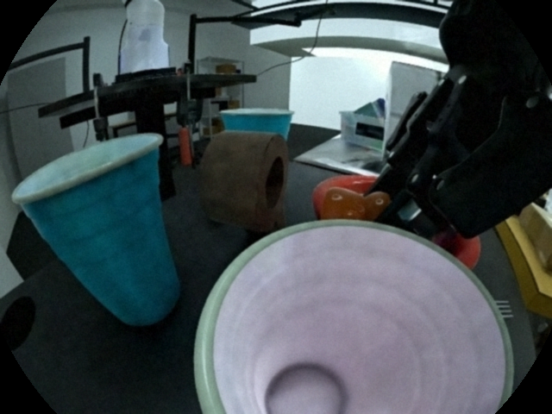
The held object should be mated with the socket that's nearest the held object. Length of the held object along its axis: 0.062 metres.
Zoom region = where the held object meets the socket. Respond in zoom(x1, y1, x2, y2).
zoom(230, 130, 430, 330)
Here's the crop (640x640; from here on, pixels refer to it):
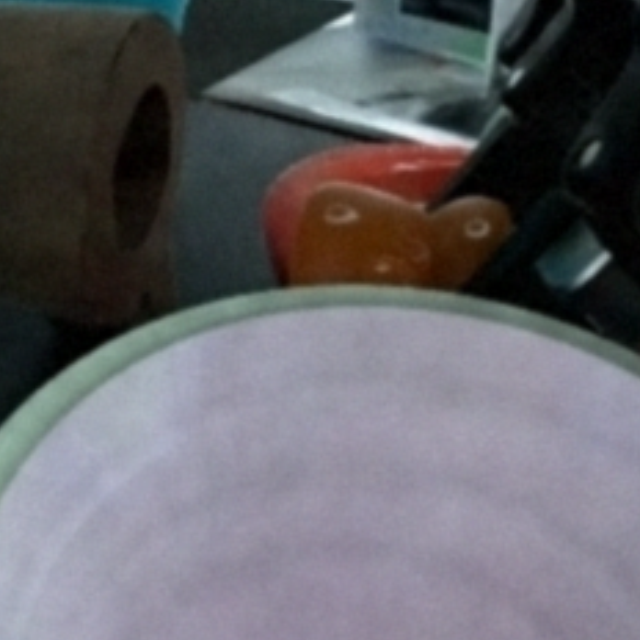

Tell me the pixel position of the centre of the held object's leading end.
(293,275)

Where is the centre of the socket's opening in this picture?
(145,170)

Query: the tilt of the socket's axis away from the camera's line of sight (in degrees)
74.1

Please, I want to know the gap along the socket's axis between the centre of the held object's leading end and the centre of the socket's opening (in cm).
3.46

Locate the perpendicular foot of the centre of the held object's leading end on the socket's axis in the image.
(308,197)

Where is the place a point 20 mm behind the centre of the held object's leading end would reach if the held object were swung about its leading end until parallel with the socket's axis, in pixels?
(393,293)

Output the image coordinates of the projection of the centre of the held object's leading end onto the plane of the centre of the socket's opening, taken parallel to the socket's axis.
(125,243)

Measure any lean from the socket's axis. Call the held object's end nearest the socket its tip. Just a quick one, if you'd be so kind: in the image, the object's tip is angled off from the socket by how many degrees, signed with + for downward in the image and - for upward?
+6.0°

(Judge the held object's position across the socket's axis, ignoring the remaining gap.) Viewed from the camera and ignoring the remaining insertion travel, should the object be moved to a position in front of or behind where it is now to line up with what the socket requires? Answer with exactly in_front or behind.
behind

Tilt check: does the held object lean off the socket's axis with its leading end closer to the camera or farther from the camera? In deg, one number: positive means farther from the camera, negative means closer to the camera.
4.2
